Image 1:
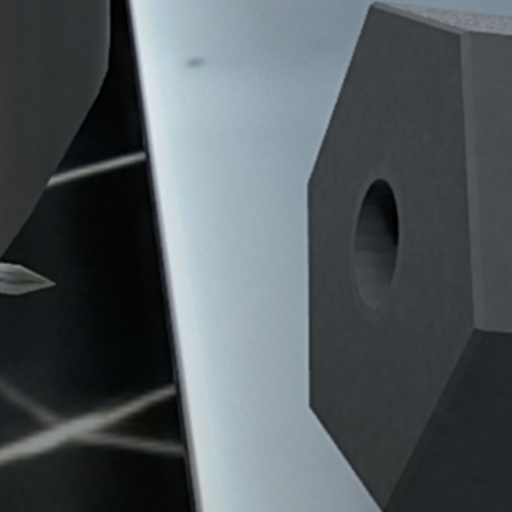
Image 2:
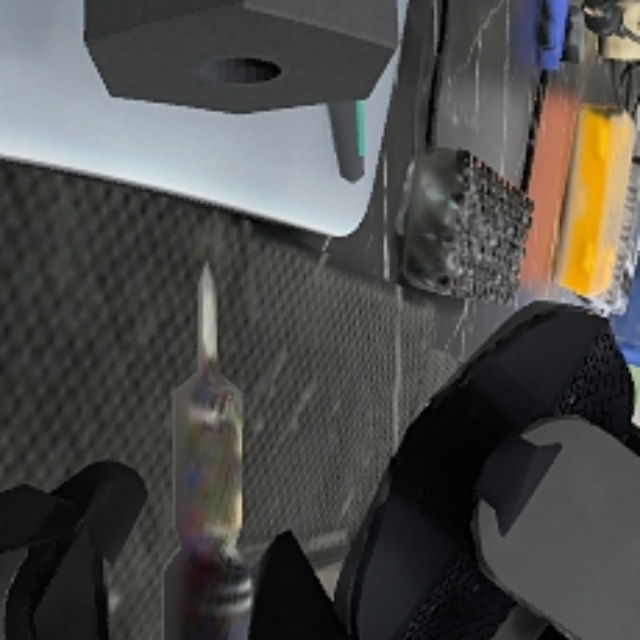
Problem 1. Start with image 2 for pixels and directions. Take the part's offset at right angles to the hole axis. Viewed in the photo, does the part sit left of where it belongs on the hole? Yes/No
Yes
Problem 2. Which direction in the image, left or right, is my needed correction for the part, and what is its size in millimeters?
Right, 5 mm
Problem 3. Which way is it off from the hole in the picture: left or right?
Left
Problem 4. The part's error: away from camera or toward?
Away from the camera.
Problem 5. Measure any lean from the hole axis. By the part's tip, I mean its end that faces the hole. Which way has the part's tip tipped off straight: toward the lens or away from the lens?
Away from the lens, by 2°.
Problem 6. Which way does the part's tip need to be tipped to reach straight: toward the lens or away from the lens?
Toward the lens, by 2°.
